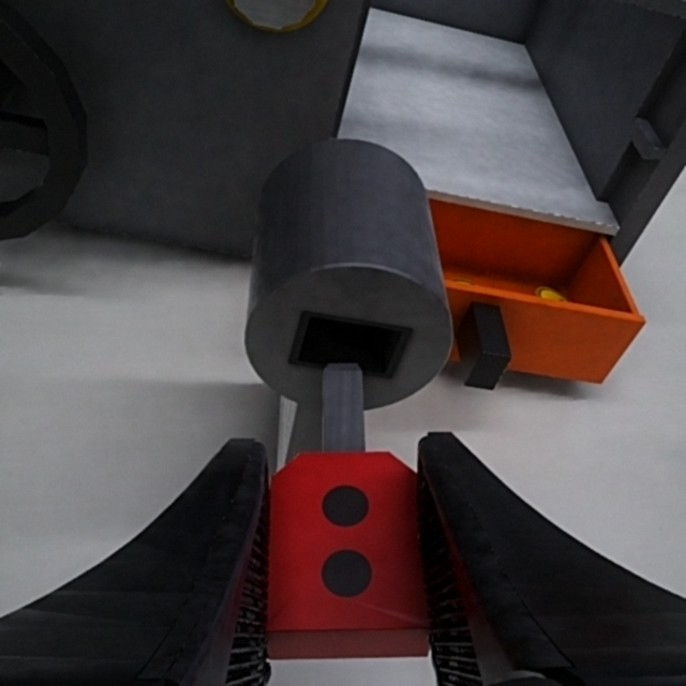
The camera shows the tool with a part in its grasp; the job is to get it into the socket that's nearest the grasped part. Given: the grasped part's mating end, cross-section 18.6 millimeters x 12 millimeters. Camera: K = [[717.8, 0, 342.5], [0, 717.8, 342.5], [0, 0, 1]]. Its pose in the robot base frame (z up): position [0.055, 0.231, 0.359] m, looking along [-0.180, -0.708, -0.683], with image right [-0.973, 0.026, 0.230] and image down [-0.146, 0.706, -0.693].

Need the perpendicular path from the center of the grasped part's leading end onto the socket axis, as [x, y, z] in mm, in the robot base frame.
[-2.1, 0.0, -1.5]

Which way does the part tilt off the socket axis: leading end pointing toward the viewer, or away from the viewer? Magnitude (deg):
2° toward

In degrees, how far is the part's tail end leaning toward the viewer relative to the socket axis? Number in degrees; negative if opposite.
-2

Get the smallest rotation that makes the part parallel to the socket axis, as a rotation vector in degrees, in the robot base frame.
[2, 0, 0]

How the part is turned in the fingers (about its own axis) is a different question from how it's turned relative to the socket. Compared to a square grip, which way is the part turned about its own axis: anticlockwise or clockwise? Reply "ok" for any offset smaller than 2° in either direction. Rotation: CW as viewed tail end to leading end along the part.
ok

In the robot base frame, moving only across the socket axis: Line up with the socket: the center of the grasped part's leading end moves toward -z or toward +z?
-z

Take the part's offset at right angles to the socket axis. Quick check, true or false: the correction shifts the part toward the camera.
False

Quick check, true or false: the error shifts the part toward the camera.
True

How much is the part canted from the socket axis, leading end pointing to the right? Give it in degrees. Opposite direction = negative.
+1

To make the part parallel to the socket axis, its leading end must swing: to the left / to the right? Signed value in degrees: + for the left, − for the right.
+1

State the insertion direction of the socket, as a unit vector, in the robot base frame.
[0.00, -1.00, 0.00]

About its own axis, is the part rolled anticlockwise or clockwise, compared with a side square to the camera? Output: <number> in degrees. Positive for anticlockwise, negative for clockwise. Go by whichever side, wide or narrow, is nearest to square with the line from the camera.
0

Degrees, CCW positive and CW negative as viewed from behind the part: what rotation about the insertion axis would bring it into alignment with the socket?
-14°

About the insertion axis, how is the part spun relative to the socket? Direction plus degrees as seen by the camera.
CCW 14°
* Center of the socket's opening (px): (349, 346)
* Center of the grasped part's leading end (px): (342, 364)
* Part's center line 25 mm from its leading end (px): (344, 465)
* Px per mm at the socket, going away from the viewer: 3.2
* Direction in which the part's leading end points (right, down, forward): [-0.02, -0.73, 0.68]

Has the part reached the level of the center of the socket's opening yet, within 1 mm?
No
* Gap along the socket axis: 0.007 m
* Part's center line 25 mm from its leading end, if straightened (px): (345, 462)
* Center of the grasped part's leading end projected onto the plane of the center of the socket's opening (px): (341, 340)
